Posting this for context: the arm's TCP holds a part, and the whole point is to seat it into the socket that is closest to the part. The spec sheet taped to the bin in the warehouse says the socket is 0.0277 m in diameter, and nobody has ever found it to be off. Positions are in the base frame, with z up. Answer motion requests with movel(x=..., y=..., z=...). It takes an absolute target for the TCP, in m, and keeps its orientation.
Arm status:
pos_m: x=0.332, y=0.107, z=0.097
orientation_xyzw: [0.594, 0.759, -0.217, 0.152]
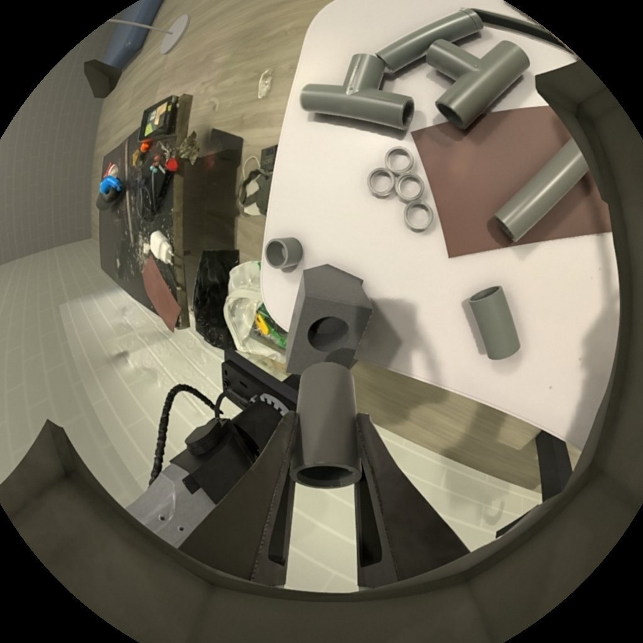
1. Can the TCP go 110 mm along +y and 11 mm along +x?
movel(x=0.343, y=0.217, z=0.097)
